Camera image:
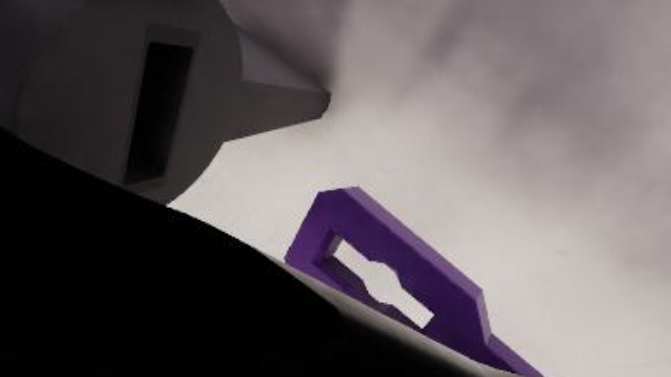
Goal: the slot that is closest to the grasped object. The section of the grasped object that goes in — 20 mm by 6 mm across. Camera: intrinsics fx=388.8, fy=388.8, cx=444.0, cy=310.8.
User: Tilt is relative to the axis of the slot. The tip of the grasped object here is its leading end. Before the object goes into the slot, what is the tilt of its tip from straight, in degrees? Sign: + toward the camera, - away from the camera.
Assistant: -9°
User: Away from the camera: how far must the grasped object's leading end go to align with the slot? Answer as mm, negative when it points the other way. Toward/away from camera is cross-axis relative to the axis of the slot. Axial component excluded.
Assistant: -3.9
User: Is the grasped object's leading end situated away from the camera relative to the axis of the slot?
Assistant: Yes
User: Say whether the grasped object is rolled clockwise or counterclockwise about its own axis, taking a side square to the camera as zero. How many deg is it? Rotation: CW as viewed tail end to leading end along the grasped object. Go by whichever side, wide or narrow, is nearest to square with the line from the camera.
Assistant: Counterclockwise, 29°
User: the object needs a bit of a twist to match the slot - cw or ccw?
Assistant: ccw
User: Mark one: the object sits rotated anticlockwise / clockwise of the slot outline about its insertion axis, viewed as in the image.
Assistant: clockwise
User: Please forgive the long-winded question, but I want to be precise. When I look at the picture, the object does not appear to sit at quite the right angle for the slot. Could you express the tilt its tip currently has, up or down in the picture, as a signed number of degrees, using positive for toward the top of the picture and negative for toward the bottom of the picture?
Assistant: +6°
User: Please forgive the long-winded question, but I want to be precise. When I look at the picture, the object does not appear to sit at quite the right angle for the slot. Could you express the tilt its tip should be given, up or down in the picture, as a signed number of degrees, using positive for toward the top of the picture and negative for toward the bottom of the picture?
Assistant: -6°
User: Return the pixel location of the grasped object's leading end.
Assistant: (309, 224)
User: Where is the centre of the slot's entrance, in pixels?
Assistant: (157, 118)
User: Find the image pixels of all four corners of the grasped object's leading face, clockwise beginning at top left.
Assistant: (321, 183), (341, 182), (300, 257), (279, 265)
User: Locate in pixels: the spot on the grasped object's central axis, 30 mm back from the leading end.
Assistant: (443, 335)
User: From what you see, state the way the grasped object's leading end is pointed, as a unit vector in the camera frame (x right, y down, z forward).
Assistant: [-0.77, -0.64, -0.01]
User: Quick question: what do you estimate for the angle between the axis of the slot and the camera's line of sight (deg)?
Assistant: 57°
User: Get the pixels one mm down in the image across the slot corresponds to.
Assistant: 6.6
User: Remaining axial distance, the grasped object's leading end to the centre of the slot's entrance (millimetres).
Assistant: 25.7 mm
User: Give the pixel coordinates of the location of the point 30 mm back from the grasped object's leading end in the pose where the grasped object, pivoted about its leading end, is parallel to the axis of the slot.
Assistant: (452, 319)
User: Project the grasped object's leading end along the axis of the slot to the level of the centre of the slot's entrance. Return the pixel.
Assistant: (169, 131)
